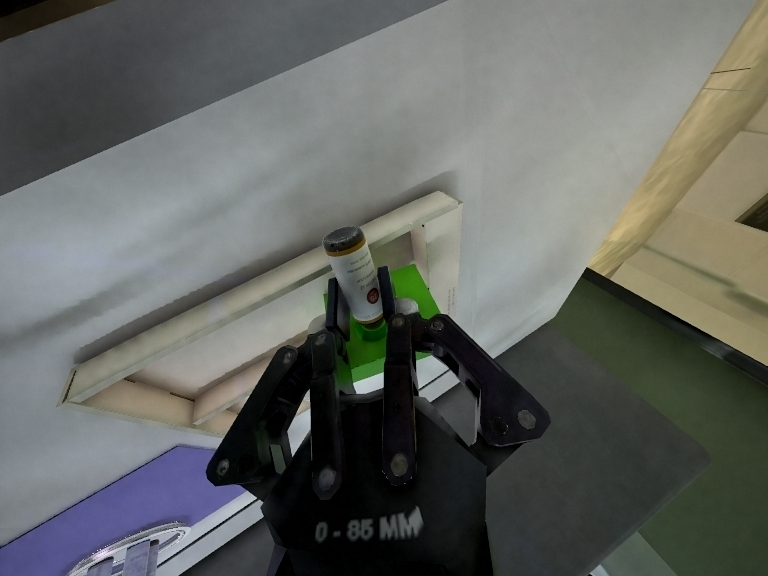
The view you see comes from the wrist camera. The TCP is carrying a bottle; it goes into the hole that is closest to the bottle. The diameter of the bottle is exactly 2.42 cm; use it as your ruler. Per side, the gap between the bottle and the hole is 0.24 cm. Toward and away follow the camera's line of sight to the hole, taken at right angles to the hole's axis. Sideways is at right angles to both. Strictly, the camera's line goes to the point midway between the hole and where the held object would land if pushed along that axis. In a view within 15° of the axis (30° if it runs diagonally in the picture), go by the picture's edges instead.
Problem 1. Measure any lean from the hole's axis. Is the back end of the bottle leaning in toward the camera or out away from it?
away

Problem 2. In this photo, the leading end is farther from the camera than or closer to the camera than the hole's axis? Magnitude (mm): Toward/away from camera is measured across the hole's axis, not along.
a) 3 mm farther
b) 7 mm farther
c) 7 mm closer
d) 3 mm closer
d
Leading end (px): [373, 321]
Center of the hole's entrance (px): [373, 324]
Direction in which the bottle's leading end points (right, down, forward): [0.23, 0.78, 0.59]
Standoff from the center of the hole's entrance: 7 mm
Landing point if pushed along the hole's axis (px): [375, 326]
